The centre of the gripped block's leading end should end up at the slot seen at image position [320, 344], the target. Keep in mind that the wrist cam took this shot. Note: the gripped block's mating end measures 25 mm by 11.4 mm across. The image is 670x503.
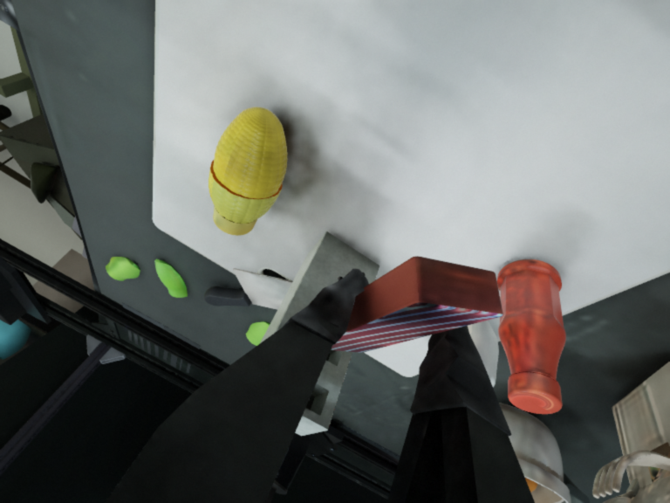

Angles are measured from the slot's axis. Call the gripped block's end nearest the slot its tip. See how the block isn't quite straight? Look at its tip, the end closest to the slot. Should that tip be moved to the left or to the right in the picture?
Left
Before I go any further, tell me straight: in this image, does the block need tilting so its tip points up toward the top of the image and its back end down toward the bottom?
No
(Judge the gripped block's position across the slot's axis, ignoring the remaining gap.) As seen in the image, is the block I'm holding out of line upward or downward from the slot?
downward
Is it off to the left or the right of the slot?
left
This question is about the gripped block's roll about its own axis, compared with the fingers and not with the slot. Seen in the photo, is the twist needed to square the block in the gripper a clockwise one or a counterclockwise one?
It's a clockwise twist.
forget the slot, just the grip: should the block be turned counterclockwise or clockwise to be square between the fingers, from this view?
clockwise
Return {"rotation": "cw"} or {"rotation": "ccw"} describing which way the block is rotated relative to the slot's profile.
{"rotation": "ccw"}
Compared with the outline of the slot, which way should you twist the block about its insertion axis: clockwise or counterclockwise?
Twist it clockwise.
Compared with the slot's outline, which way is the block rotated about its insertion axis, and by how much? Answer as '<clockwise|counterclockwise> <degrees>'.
counterclockwise 23.5
